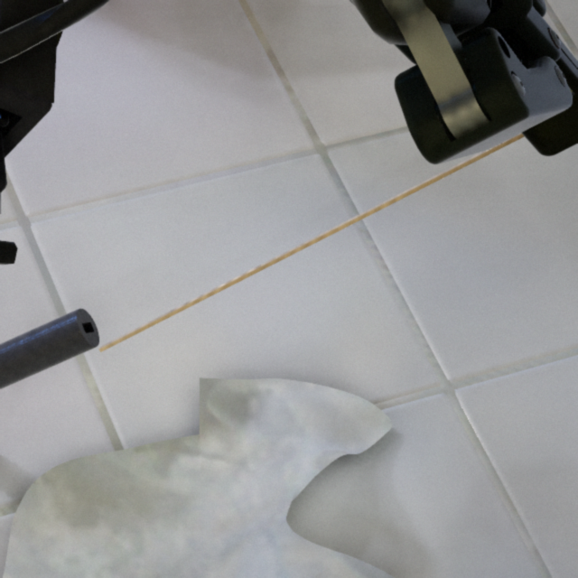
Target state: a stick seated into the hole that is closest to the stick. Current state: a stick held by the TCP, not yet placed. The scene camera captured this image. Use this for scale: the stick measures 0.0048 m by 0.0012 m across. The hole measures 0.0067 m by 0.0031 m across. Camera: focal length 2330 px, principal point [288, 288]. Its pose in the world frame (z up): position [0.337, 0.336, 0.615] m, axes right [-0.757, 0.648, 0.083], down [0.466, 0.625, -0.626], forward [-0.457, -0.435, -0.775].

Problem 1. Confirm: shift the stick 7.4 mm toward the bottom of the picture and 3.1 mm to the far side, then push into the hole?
Not yet. That move goes the wrong way. Swing the stick's rear end 3.0 deg toward the bottom of the picture, pivoting on its leading end. Turn it 12.5 deg clockwise, as seen from its rear end. Move the stick 7.4 mm toward the top of the picture and 3.1 mm to the far side. Then slide it straight in.

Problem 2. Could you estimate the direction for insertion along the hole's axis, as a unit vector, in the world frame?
[0.70, -0.46, -0.55]

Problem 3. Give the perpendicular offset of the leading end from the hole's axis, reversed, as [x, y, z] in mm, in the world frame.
[-3.0, -7.1, 2.1]

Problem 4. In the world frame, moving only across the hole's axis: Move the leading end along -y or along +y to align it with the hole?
-y

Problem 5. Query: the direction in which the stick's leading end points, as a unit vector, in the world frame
[0.68, -0.43, -0.60]

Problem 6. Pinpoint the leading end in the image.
[101, 348]

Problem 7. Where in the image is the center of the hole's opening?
[88, 327]

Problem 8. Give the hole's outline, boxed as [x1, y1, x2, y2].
[81, 322, 94, 333]

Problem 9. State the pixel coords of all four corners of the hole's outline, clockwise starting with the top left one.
[81, 323], [90, 322], [94, 331], [85, 333]

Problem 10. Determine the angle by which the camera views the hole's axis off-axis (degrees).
67.0

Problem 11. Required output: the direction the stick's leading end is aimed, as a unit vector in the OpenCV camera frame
[-0.84, 0.42, 0.34]

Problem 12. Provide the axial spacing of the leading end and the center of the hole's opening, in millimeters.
2.5

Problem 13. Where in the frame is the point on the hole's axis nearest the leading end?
[95, 324]

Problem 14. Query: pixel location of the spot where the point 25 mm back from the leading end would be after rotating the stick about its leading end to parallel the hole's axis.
[173, 317]

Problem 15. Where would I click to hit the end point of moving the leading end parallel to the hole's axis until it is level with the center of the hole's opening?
[94, 352]
